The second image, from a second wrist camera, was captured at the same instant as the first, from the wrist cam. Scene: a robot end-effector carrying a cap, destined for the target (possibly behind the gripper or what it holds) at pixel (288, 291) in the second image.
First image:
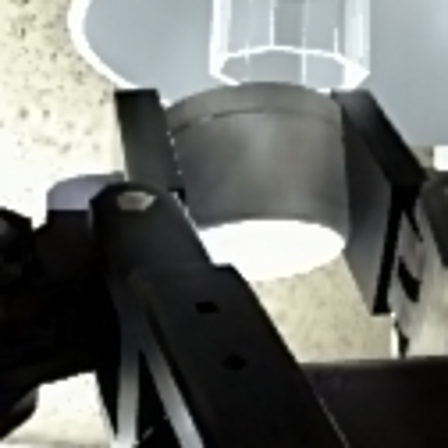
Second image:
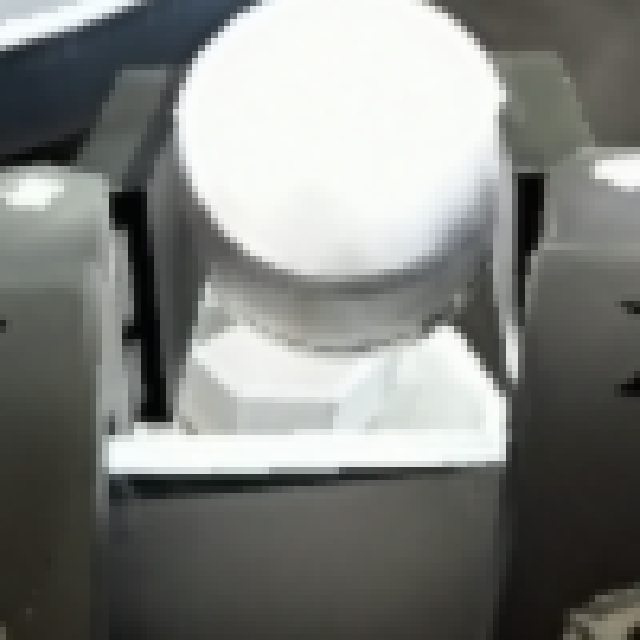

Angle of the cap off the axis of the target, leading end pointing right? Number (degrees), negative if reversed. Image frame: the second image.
5
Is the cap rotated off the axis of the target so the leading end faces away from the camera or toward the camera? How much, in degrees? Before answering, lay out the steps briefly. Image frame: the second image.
If it were straight, the cap would be seen about 31° from end-on
It's seen about 18° from end-on
Its rear end leans 31 - 18 = 13° toward the camera, so its leading end points away from the camera
=> away, 13 degrees
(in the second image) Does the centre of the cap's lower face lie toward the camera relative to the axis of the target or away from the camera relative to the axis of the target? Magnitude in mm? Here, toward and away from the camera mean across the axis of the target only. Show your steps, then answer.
The second image: leading end at [345, 211], target at [288, 291]
The first image: leading end at [246, 126], target at [287, 73]
Let g be the gap along the axis, d the offset away from the second image's camera, and s the offset to the right in the second image
s ≈ 4.8 mm
In the second image it looks 8.6 mm out along the axis: 0.47 g + 0.88 d - 0.03 s = 8.6
In the first image it looks 9.1 mm out along the axis: 0.96 g + 0.28 d - 0.09 s = 9.1
Solving: g = 8.3 mm, d = 5.5 mm
=> away, 5.5 mm
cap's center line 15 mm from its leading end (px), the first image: [253, 211]
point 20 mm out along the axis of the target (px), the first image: [279, 194]
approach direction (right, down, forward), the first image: [0.11, -0.96, 0.24]
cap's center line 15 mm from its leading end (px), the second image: [340, 160]
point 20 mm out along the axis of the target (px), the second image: [298, 190]
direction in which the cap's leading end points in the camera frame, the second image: [0.01, 0.36, 0.93]
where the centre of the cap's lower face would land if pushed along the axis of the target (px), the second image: [339, 251]
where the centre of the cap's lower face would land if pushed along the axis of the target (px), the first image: [249, 77]
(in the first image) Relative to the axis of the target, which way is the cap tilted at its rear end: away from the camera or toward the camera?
toward
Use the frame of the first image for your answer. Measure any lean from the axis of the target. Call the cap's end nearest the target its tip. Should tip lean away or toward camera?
toward
